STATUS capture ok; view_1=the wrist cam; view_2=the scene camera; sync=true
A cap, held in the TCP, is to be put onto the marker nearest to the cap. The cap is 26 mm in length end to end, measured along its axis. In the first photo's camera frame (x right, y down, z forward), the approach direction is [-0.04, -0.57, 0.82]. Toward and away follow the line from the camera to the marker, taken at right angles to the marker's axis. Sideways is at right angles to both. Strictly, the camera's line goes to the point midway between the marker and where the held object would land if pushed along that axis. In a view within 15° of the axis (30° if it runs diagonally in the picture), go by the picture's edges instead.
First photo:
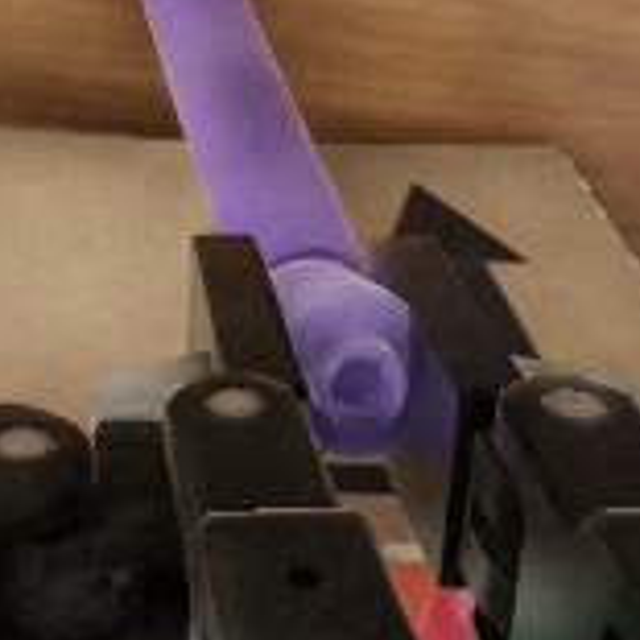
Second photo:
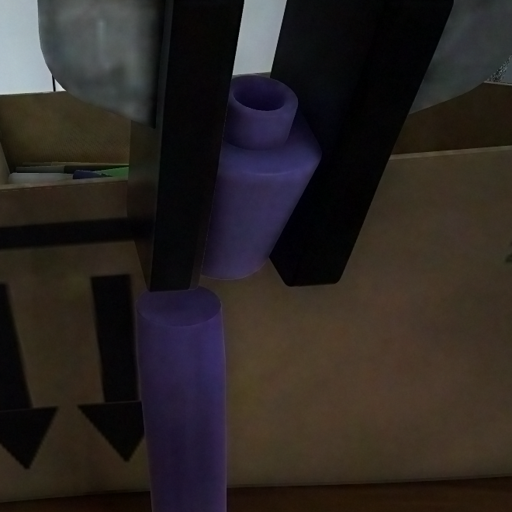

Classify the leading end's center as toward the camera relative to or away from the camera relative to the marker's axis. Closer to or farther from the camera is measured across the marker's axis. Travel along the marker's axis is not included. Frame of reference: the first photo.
toward
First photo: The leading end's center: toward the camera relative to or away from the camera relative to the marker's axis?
toward
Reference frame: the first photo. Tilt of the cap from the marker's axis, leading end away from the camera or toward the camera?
away
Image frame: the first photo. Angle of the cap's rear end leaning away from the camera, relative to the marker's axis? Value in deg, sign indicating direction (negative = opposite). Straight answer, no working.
-25
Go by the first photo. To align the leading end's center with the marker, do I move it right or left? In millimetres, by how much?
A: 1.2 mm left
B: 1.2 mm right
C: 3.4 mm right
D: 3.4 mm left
B
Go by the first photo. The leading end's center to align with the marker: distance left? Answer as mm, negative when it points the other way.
-1.2
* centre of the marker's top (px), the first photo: [309, 297]
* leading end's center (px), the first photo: [308, 324]
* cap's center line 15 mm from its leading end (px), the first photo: [335, 360]
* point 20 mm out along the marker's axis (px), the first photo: [348, 405]
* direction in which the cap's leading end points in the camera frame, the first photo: [0.03, -0.16, 0.99]
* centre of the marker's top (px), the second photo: [178, 302]
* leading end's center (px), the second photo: [217, 241]
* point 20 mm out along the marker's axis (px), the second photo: [175, 198]
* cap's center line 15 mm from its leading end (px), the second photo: [240, 166]
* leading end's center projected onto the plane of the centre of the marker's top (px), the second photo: [216, 324]
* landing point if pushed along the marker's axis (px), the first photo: [280, 244]
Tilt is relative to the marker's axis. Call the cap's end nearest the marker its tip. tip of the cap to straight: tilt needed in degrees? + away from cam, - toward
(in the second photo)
-24°
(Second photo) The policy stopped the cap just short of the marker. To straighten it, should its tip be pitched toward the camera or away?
Its tip should be pitched toward the camera.
